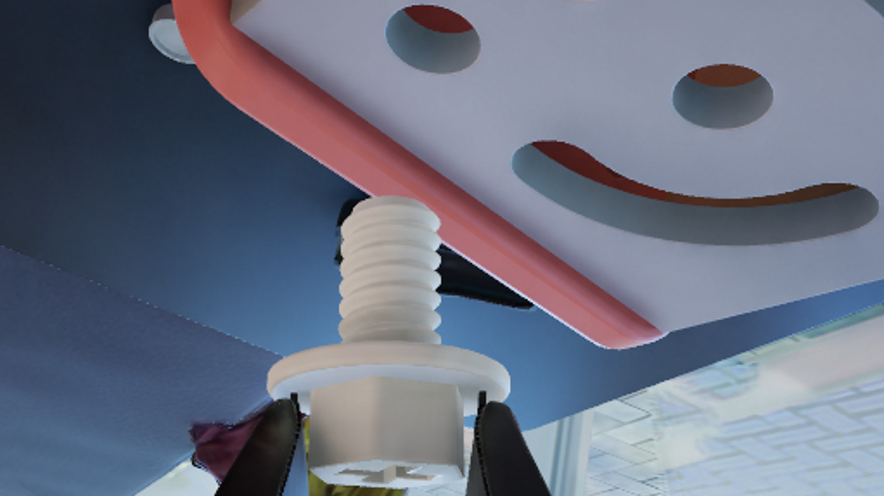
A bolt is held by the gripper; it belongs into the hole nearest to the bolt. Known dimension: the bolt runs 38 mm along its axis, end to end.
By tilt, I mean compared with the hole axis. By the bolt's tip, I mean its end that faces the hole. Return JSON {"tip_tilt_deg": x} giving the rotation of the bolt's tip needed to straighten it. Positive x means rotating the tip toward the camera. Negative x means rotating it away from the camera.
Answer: {"tip_tilt_deg": -6}
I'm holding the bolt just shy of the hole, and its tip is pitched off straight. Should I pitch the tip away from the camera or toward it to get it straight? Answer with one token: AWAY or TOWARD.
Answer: AWAY
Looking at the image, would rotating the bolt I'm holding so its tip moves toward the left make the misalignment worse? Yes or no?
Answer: Yes
